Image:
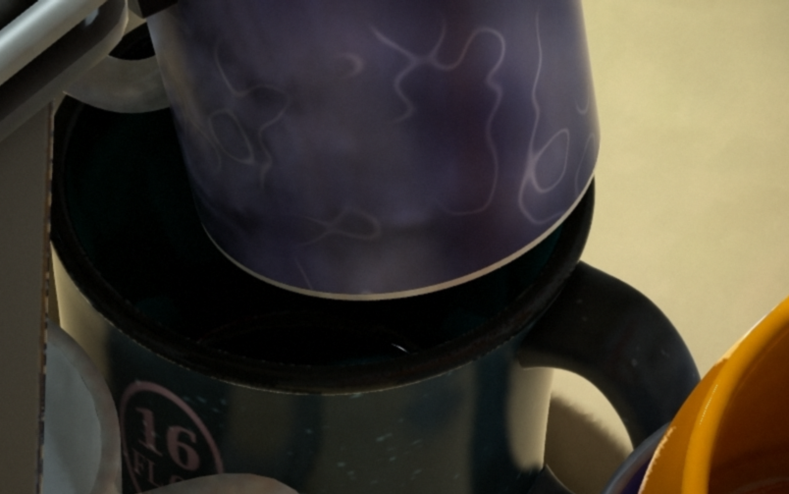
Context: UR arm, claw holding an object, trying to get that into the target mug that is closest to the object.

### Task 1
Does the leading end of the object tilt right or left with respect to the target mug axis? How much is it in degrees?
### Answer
right, 12°
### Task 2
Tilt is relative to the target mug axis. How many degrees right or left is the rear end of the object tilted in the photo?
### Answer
12° left.
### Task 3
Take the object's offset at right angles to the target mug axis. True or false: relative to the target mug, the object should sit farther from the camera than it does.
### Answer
True
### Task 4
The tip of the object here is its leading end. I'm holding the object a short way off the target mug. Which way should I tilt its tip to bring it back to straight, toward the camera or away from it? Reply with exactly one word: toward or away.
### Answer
away
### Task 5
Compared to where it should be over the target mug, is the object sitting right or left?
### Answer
right
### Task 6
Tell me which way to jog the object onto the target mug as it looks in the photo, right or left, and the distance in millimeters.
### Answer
Left, 13.9 millimeters
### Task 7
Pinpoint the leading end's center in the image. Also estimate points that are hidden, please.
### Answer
(396, 162)
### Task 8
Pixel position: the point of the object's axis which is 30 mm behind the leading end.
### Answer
(370, 33)
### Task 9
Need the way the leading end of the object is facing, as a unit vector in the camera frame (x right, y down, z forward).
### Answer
[0.15, 0.73, 0.66]
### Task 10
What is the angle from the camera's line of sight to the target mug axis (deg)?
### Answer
44°
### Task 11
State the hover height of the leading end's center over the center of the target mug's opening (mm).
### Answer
10.2 mm
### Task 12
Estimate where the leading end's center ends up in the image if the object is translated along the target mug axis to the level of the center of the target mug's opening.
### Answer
(394, 201)
